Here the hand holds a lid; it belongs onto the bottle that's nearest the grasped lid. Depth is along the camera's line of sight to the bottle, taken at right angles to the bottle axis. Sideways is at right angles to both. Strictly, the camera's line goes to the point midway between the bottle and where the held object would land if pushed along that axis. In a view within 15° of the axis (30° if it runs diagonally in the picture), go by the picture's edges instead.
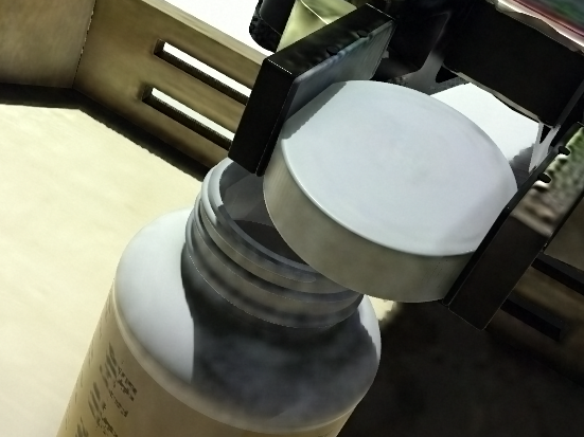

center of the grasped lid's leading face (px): (376, 206)
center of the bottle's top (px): (298, 208)
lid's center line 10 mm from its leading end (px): (396, 166)
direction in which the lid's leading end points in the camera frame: [-0.17, 0.69, 0.70]
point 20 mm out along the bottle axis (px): (340, 122)
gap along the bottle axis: 11.5 mm
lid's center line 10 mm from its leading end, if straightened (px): (402, 161)
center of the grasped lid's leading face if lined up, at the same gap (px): (321, 160)
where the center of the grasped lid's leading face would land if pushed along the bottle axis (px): (349, 254)

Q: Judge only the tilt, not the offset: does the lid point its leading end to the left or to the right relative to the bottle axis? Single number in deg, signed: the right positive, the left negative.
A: 2.7

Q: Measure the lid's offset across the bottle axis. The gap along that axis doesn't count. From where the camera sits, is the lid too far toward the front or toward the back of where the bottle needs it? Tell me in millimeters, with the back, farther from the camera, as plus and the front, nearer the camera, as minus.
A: -5.2 mm

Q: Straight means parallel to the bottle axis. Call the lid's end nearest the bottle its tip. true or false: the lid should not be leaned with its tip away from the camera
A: true

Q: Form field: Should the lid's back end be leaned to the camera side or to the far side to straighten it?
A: The back end should be leaned 11.1° to the far side.

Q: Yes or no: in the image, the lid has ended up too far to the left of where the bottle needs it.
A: No
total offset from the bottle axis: 13.1 mm
